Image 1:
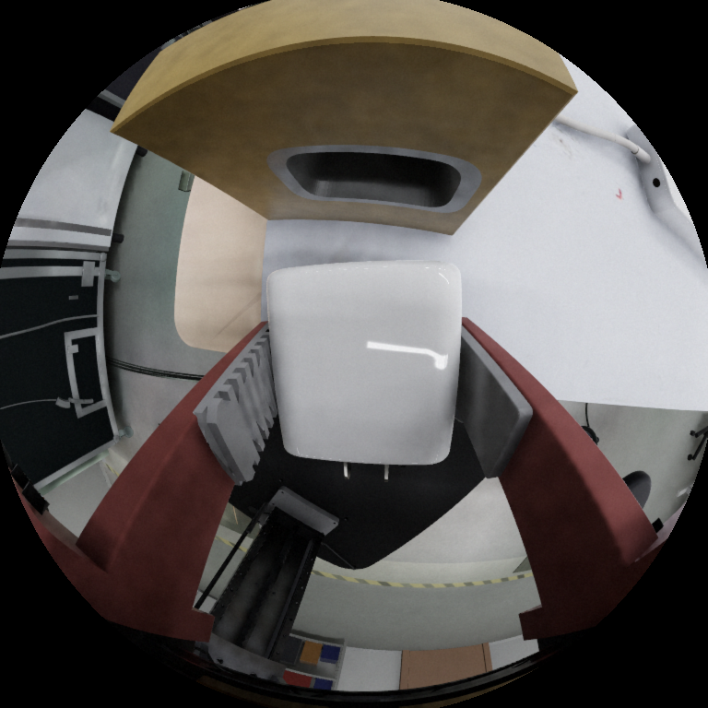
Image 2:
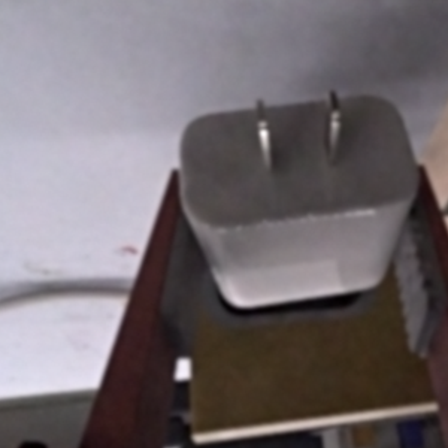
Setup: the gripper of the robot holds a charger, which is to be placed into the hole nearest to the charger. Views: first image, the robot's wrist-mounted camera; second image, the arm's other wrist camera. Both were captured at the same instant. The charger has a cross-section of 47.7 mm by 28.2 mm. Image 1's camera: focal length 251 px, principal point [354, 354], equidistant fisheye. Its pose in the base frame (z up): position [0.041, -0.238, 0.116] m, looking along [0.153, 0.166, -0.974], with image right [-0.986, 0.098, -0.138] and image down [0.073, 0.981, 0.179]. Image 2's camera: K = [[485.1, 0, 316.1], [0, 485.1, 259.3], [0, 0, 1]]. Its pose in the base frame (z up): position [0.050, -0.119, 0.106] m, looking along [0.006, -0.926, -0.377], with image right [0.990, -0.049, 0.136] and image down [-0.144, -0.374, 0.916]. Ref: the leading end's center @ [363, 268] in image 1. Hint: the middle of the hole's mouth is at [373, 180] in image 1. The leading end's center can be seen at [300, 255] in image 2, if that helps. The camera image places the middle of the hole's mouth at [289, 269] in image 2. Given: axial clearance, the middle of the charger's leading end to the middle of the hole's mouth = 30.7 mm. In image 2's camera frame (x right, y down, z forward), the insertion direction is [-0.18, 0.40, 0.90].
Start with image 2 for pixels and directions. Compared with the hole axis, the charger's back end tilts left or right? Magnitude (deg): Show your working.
Leading end at [300, 255]
50 mm back along its center line: [297, 150]
If it were straight, that would be at [339, 154]
The difference has a component of 40.1 px left
At about 5.03 px/mm, that's 40.1 / 5.03 = 8.0 mm
Its back end leans asin(8.0 / 50) = 9° that way, so its leading end points right
Answer: left, 9 deg
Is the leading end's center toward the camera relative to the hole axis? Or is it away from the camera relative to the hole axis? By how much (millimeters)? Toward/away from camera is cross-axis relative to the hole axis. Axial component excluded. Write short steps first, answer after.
Image 2: leading end at [300, 255], hole at [289, 269]
Image 1: leading end at [363, 268], hole at [373, 180]
Let g be the gap along the axis, d the offset away from image 2's camera, and s the offset to the right in image 2
s ≈ 1.8 mm
In image 2 it looks 4.8 mm out along the axis: 0.4 g + 0.92 d - 0.01 s = 4.8
In image 1 it looks 23.0 mm out along the axis: 0.88 g + 0.45 d - 0.14 s = 23.0
Solving: g = 30.5 mm, d = -8.0 mm
Answer: toward, 8.0 mm
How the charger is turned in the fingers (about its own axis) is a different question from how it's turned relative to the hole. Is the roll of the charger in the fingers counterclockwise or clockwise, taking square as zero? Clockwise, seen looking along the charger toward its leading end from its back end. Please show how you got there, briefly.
Across its leading end, its midline runs from [220, 267] to [378, 244]
Square in the fingers, that would run from [220, 257] to [380, 253]
So it's rolled about 8° counterclockwise
Answer: counterclockwise
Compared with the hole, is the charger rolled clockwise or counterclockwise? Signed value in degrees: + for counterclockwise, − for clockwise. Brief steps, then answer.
Across its leading end, its midline runs from [220, 267] to [378, 244]
Matched to the hole, that would run from [220, 265] to [378, 246]
So it's rolled about 1° counterclockwise
Answer: 1
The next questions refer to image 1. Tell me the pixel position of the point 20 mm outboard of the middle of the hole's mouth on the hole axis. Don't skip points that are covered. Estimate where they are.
[365, 237]
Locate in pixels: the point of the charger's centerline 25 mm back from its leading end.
[366, 361]
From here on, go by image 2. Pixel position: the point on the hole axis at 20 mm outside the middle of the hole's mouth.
[297, 245]
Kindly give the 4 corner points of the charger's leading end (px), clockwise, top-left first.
[216, 226], [368, 205], [388, 286], [224, 311]
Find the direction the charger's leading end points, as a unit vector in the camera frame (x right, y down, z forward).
[-0.02, 0.41, 0.91]
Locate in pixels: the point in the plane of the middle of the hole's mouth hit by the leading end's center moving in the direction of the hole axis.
[287, 291]
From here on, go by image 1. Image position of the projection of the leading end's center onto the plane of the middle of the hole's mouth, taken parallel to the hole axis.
[377, 168]
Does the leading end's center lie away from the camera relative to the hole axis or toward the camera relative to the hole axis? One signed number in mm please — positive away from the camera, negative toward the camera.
-8.3
